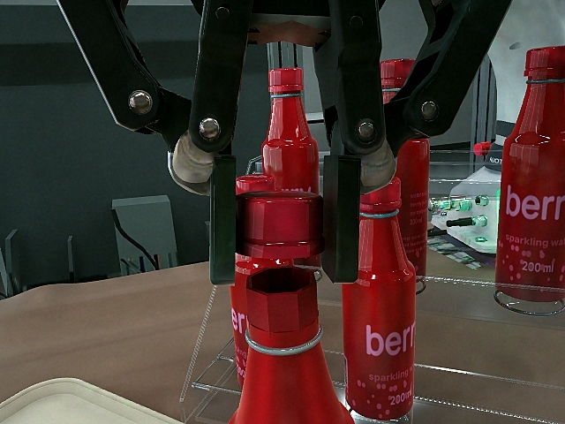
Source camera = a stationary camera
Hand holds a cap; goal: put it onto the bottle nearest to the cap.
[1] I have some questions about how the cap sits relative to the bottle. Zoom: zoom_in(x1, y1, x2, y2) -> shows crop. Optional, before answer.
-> zoom_in(210, 150, 370, 310)
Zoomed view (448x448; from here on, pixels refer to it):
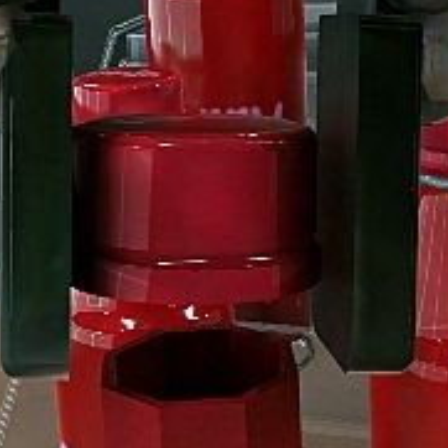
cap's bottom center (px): (191, 275)
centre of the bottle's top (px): (198, 362)
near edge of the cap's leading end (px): (195, 304)
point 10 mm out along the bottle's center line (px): (193, 282)
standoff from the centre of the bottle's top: 11 mm
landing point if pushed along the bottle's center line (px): (197, 364)
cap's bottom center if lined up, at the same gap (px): (192, 273)
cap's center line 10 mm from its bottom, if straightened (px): (186, 190)
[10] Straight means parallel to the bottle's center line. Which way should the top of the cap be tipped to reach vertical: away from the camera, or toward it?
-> toward
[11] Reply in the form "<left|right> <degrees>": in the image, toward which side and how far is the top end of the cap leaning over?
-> right 4
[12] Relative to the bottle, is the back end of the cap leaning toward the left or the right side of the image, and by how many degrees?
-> Toward the right side, 4 degrees
